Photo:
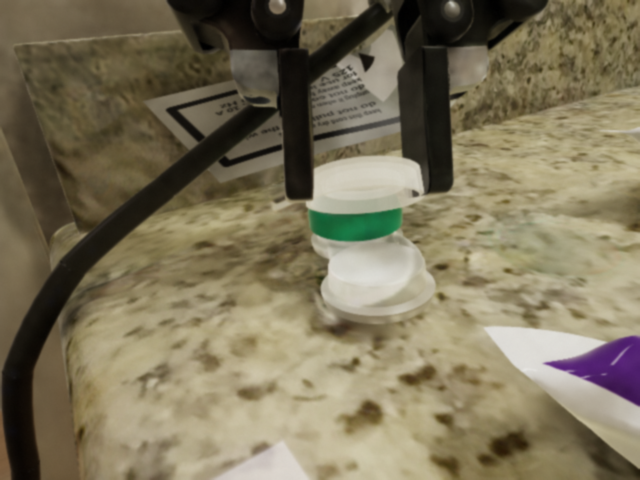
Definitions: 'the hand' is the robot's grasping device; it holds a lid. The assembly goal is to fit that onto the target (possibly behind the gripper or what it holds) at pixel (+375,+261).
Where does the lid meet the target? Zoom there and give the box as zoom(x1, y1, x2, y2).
zoom(270, 110, 490, 330)
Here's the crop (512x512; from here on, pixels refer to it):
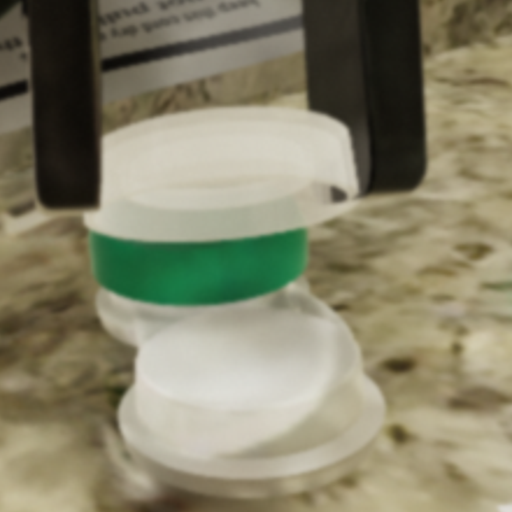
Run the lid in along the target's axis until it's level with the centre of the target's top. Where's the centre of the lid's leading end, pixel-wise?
[226, 339]
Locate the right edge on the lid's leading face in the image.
[360, 202]
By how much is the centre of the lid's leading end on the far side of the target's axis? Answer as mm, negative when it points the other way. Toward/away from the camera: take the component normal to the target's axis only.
3.4
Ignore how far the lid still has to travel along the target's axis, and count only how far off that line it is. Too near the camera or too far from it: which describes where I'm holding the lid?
Too far from it.
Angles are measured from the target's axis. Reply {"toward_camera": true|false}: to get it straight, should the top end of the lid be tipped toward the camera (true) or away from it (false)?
{"toward_camera": true}
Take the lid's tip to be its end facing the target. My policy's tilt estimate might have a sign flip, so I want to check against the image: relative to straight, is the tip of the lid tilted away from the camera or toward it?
The tip is tilted toward the camera.
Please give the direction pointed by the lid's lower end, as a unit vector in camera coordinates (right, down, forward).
[0.06, 0.99, -0.16]
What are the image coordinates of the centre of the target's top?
[246, 352]
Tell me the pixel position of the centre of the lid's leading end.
[220, 214]
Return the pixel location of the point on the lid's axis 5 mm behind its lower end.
[217, 172]
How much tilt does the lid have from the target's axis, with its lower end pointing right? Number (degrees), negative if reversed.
2
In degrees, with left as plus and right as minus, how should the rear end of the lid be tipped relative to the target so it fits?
-2°
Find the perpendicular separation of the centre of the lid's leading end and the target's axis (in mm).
4.1 mm
